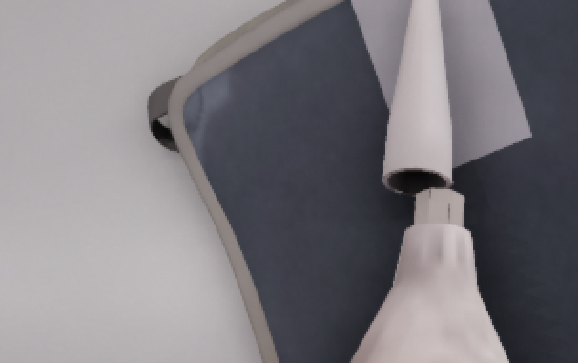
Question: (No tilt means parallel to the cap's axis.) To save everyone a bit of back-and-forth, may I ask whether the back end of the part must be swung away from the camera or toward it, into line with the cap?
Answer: Away
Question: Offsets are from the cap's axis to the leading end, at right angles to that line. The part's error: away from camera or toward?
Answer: Away from the camera.
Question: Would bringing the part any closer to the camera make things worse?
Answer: No
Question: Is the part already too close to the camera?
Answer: No
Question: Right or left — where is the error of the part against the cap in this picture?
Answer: Right
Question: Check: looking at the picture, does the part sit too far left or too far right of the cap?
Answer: Too far right
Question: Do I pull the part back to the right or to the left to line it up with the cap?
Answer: left
